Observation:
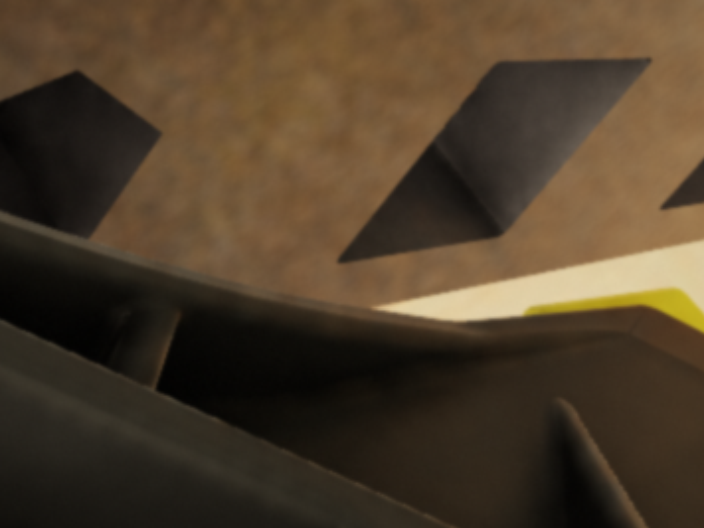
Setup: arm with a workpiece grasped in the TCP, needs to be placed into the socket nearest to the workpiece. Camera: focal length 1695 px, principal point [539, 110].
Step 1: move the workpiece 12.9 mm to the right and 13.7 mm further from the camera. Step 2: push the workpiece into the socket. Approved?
No. Tilt the workpiece's tail end 8° further from the camera, pivoting on its leading end. Then make that move, and push it straight in.
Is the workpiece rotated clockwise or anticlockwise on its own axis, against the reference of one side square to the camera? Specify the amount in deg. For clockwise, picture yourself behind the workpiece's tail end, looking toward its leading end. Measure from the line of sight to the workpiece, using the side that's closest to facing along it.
anticlockwise, 34°
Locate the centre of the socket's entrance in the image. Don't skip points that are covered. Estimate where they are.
[499, 157]
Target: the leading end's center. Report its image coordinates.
[535, 382]
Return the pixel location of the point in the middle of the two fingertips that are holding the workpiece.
[598, 436]
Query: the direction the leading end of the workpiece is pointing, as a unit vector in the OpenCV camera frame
[-0.57, -0.66, 0.49]
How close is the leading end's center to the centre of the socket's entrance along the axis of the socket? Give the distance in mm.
29.2 mm
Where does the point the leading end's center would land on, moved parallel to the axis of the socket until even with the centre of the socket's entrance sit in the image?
[389, 189]
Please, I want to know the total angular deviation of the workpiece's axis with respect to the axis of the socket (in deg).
8°
